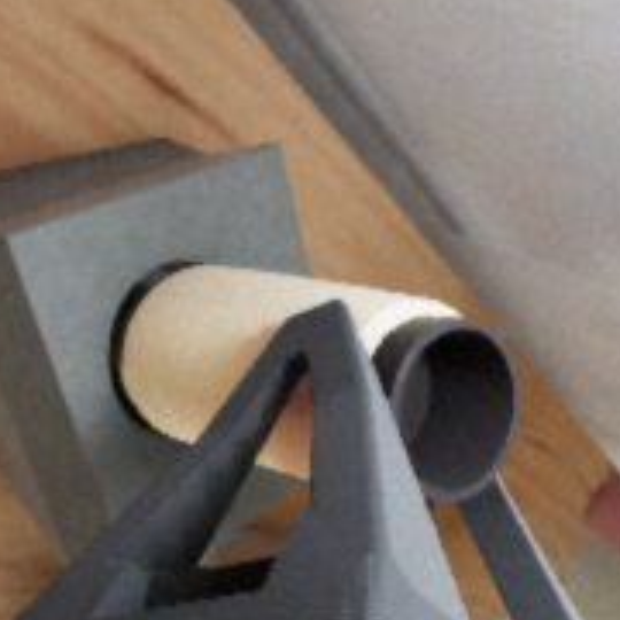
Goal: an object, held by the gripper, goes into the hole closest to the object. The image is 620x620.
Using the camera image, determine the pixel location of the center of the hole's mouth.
[185, 349]

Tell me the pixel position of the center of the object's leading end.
[198, 351]

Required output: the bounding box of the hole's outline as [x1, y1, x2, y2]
[108, 260, 249, 438]

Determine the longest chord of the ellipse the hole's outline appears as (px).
179 px

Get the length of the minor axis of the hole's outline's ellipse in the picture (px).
140 px

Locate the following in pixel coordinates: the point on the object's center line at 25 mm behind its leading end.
[236, 359]

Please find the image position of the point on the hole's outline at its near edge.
[109, 340]

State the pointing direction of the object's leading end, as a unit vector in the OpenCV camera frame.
[-0.57, -0.04, 0.82]

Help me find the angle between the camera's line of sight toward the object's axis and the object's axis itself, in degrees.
26°

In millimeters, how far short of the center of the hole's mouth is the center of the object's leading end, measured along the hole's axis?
8.5 mm

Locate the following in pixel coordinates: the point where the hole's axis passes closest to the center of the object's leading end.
[202, 351]

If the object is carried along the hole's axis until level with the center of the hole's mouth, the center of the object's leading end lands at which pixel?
[181, 349]

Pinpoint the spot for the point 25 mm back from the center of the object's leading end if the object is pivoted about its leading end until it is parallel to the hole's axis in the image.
[253, 357]

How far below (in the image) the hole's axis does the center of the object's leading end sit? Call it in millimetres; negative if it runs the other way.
0.2

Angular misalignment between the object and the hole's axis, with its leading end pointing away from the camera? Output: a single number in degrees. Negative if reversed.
14

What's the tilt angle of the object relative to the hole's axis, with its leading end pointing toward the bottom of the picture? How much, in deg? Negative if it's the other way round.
-3

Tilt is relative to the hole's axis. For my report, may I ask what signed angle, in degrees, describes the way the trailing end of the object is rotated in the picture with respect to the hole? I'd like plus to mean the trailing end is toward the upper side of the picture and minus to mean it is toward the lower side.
-3°

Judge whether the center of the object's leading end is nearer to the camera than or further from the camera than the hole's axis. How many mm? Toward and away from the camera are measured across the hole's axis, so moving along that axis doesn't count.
nearer, 1.4 mm
